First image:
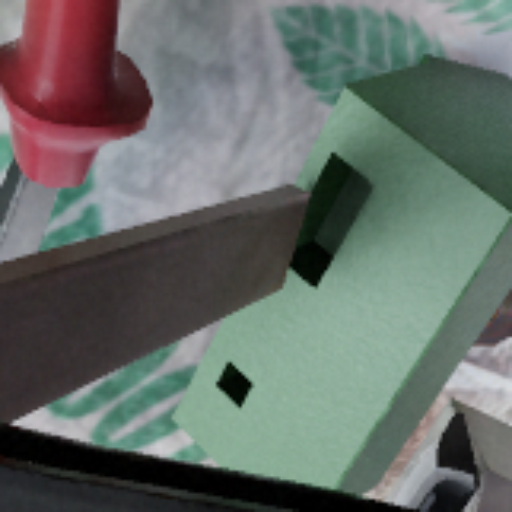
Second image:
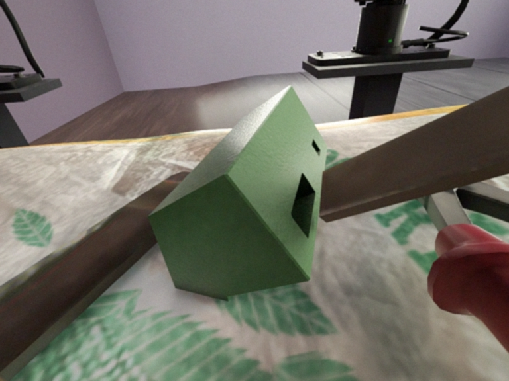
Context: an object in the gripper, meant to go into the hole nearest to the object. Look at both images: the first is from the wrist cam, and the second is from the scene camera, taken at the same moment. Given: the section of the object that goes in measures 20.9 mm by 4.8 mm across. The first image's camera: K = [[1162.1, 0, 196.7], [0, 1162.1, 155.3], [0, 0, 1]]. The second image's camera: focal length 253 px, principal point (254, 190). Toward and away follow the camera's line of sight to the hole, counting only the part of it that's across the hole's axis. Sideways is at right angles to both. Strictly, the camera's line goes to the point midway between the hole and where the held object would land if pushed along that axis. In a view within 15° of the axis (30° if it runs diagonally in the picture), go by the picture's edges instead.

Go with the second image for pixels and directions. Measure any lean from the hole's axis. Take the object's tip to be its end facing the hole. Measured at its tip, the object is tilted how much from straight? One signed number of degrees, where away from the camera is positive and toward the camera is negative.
+11°
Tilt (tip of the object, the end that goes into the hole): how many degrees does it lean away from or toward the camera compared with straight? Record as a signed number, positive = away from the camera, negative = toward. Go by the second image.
11°
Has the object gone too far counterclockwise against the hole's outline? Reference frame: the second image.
Yes
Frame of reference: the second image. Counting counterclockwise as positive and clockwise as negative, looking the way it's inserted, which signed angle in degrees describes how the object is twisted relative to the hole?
15°
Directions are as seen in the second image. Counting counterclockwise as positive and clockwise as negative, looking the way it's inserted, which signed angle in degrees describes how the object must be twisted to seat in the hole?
-15°
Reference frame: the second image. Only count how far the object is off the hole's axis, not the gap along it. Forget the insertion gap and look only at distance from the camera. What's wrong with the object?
Too far from the camera.
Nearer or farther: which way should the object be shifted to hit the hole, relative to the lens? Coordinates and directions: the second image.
Nearer
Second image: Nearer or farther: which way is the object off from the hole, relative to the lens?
Farther
